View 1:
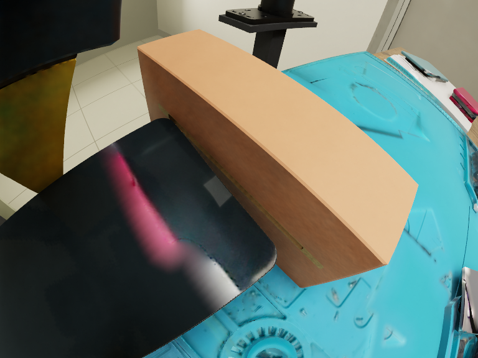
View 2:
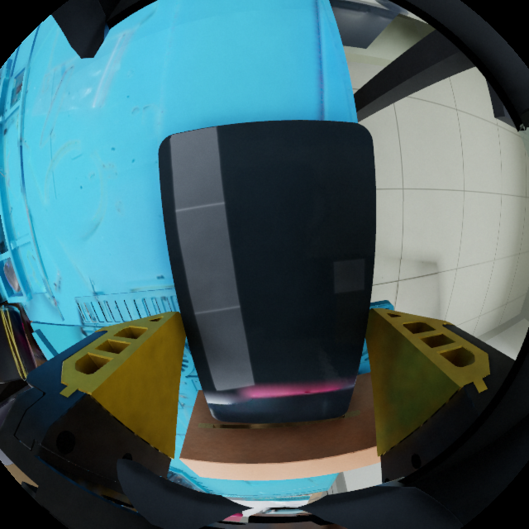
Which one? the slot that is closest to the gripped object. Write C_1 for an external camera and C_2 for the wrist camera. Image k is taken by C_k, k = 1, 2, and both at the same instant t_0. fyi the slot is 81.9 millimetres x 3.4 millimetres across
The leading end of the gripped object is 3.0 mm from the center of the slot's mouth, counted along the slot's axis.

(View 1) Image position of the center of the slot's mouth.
[224, 171]

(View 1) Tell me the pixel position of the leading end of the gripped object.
[215, 173]

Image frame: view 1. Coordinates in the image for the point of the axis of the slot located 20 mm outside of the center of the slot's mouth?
[181, 200]

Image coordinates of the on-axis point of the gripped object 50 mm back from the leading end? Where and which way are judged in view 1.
[104, 244]

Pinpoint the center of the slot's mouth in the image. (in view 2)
[277, 425]

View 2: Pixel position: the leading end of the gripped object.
[279, 422]

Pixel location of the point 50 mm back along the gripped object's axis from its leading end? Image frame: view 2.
[277, 363]

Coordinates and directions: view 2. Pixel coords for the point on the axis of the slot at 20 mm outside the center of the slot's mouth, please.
[274, 408]

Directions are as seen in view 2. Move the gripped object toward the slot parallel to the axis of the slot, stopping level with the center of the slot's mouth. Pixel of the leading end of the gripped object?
[280, 424]

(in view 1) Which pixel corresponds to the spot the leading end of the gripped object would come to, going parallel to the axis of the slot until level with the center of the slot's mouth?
[221, 169]

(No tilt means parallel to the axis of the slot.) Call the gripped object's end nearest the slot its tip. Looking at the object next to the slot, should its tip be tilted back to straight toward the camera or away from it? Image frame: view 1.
Its tip should be tilted back away from the camera.

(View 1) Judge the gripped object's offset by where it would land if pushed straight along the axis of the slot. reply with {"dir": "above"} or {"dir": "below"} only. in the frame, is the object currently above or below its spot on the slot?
{"dir": "above"}

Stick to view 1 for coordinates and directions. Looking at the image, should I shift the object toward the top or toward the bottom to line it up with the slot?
Shift it toward the bottom of the image.

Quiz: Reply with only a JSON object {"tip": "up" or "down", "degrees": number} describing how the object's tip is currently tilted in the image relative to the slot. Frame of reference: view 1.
{"tip": "down", "degrees": 2.2}

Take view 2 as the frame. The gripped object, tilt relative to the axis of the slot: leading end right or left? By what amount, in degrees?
Left, 4.7 deg
